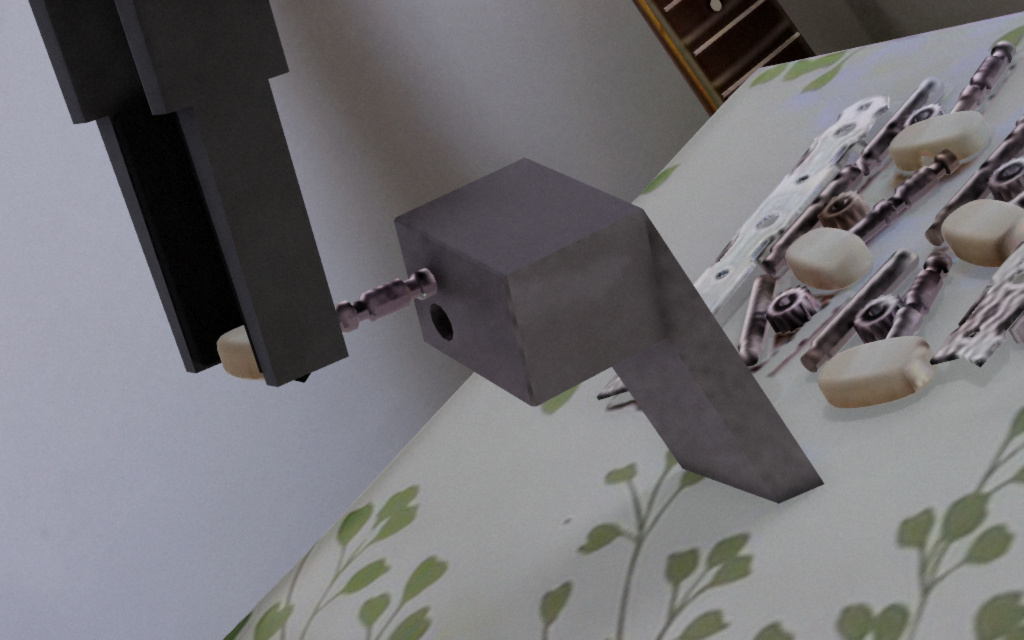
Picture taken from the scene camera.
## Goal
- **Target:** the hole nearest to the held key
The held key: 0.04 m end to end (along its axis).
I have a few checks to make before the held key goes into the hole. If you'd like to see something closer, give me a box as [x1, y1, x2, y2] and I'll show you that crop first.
[290, 160, 510, 380]
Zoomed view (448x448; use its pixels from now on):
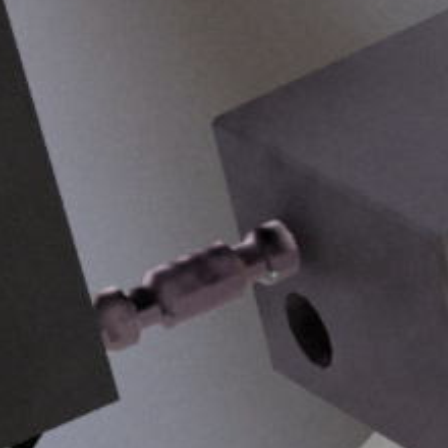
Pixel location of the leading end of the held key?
(283, 247)
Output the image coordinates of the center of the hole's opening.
(308, 330)
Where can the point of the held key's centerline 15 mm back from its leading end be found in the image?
(136, 310)
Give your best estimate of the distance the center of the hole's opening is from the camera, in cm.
35.6 cm
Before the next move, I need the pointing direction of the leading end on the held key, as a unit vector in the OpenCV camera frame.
[0.80, -0.36, 0.47]
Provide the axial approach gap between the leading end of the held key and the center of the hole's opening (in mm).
0.6 mm
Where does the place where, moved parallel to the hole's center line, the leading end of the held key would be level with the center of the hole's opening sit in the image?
(289, 244)
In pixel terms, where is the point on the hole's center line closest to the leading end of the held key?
(303, 333)
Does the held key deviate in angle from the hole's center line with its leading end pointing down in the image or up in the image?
down
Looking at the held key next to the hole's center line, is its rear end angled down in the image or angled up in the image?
up
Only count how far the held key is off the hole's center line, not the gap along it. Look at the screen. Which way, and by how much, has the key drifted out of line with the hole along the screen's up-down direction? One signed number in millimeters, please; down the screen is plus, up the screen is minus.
-7.4 mm
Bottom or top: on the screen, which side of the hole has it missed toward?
top
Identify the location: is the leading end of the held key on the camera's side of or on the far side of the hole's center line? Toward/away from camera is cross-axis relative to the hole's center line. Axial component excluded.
camera's side
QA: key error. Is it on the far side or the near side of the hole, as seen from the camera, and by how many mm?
Near side, 4.5 mm
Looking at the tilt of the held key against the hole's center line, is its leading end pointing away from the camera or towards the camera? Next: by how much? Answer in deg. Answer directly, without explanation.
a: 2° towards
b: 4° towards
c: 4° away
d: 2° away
c
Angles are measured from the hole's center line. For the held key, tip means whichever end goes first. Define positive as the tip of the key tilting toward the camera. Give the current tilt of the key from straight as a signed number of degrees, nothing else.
-4
